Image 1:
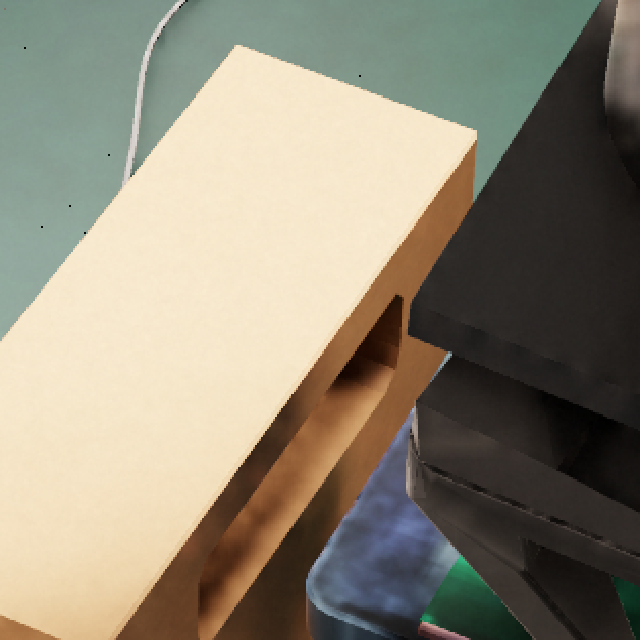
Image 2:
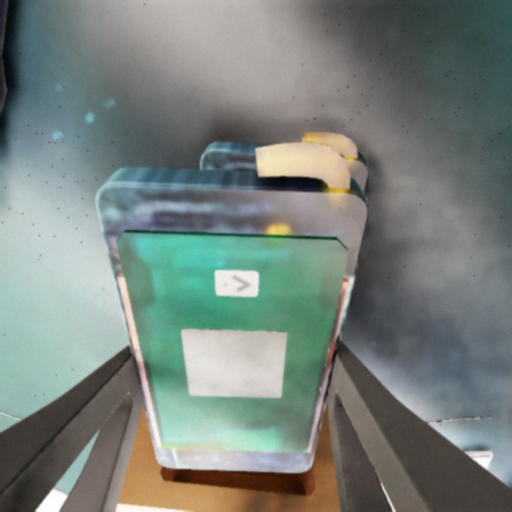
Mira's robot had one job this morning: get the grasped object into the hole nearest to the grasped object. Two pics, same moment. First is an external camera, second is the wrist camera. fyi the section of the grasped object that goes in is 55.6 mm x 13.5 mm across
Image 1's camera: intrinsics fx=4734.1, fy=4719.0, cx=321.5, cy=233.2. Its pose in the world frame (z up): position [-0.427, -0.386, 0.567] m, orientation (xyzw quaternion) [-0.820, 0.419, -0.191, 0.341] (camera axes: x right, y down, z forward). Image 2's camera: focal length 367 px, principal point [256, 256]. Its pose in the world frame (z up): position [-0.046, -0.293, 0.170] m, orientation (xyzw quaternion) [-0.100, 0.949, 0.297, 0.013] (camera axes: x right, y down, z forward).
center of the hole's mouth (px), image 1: [302, 468]
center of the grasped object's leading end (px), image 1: [383, 477]
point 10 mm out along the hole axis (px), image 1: [368, 493]
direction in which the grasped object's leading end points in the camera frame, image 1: [-0.90, -0.33, 0.30]
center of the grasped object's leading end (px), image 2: [235, 456]
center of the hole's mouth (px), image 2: [239, 463]
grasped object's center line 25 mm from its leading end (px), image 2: [235, 418]
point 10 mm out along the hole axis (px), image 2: [239, 450]
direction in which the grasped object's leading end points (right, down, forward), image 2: [-0.03, 0.83, 0.56]
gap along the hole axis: 11.6 mm
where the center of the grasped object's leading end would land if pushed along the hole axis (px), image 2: [235, 471]
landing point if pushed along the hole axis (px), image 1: [307, 447]

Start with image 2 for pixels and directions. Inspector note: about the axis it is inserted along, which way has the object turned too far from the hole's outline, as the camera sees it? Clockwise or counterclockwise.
counterclockwise

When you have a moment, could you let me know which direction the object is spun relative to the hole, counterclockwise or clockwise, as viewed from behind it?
Counterclockwise

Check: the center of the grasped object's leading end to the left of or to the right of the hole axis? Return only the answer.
left

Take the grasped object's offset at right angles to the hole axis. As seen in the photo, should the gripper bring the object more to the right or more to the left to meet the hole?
It should bring it more to the right.

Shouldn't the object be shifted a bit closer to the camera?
No

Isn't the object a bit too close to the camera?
Yes

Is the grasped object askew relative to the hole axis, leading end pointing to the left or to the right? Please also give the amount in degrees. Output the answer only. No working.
right, 0.7°

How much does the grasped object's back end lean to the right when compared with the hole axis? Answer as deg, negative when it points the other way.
-0.7
